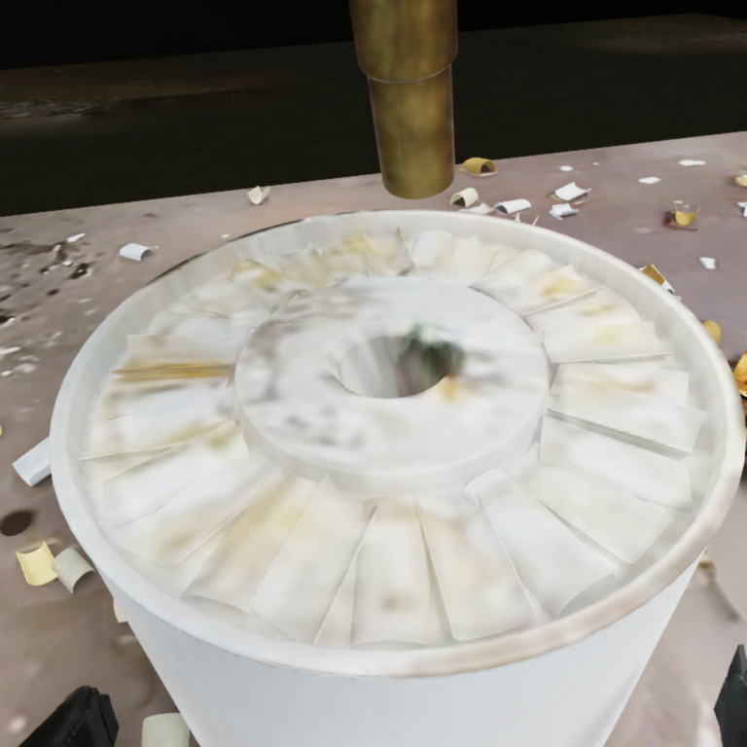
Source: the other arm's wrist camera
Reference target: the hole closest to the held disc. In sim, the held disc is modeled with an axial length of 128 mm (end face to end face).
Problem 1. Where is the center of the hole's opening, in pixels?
(389, 356)

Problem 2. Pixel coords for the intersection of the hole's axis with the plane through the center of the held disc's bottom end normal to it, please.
(384, 197)

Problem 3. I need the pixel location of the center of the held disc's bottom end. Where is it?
(418, 177)

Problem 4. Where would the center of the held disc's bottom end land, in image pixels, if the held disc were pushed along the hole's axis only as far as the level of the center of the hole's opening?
(417, 333)

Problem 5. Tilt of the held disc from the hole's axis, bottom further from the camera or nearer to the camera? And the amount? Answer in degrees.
further, 12.4°

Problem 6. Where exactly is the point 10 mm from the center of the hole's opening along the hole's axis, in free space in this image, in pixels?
(388, 316)

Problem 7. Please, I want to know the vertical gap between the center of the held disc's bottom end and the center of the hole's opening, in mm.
34.9 mm

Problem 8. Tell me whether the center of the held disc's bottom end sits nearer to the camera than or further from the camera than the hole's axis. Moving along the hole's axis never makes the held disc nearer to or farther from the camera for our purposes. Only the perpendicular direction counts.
further

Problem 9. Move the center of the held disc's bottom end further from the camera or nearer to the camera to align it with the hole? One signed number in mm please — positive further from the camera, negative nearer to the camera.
-7.8

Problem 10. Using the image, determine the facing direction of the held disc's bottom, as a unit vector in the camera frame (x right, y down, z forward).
[0.13, 0.61, 0.78]

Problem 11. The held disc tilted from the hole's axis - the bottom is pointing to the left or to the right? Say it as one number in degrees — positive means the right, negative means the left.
5.0

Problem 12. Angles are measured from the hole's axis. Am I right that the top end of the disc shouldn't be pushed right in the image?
No

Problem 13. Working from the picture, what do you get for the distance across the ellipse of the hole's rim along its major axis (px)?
121 px

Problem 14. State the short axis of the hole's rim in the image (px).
75 px

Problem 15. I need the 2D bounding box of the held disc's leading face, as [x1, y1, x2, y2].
[382, 156, 455, 200]

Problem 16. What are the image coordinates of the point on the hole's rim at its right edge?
(450, 355)
